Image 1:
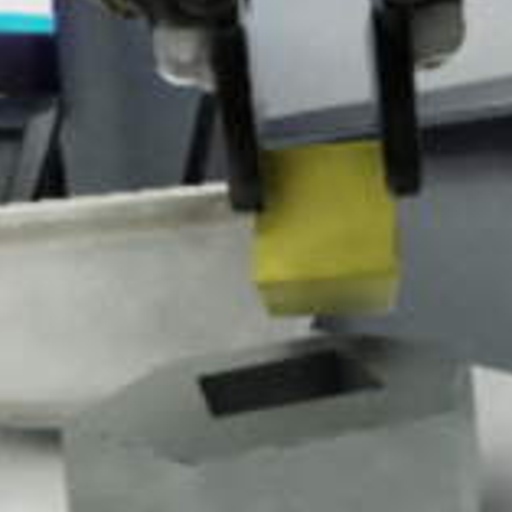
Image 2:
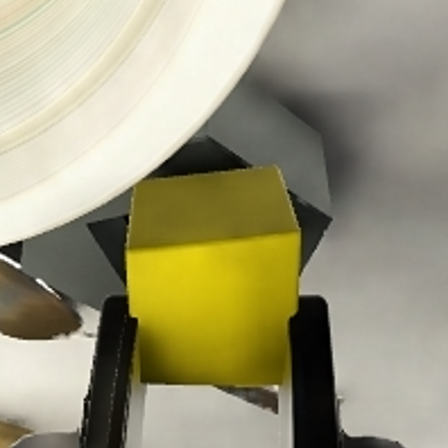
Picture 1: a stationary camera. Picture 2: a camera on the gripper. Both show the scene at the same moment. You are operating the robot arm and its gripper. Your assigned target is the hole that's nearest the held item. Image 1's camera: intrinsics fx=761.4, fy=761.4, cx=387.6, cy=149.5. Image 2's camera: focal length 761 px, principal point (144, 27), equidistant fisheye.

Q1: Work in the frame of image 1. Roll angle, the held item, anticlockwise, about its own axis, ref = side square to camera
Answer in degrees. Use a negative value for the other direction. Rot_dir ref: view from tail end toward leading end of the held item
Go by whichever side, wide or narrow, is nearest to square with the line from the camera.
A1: -1

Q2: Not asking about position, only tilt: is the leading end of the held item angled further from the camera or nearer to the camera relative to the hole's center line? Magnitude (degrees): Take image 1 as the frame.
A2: Nearer, 24°

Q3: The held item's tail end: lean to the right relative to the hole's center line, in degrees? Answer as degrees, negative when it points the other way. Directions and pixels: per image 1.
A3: 4

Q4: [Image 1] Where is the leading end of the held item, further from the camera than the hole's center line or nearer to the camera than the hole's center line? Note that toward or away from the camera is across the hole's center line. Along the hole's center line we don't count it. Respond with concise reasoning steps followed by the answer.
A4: Image 1: leading end at (329, 299), hole at (283, 380)
Image 2: leading end at (207, 239), hole at (167, 251)
Let g be the gap along the axis, d the offset away from image 1's camera, and s the offset to the right in image 1
s ≈ 10.1 mm
In image 1 it looks 14.5 mm out along the axis: 0.97 g + 0.26 d - 0.01 s = 14.5
In image 2 it looks -2.8 mm out along the axis: 0.8 g - 0.59 d - 0.08 s = -2.8
Solving: g = 10.4 mm, d = 17.4 mm
Answer: Further

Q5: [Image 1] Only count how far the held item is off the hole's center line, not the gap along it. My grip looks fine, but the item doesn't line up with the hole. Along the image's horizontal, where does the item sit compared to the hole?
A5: To the right of it.

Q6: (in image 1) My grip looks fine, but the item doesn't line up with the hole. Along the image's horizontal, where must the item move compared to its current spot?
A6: To the left of it.

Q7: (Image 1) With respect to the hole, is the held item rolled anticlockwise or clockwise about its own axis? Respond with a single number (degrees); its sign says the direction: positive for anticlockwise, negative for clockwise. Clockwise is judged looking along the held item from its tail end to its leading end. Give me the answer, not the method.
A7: -16

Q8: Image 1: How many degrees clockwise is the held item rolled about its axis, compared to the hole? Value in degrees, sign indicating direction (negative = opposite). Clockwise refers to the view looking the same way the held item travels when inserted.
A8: 16

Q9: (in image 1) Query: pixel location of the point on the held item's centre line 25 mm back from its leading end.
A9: (325, 187)

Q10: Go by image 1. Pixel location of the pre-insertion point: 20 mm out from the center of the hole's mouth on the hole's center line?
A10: (273, 270)

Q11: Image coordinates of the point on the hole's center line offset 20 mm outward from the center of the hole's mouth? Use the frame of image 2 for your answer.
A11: (163, 326)

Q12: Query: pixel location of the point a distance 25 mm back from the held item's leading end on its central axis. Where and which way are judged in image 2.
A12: (213, 307)

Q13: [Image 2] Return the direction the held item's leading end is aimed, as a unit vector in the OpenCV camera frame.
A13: [0.04, -0.20, 0.98]

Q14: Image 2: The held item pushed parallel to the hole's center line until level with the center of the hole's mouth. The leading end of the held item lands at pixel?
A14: (208, 199)

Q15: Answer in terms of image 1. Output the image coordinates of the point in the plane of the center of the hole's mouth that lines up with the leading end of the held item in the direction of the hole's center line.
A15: (334, 350)
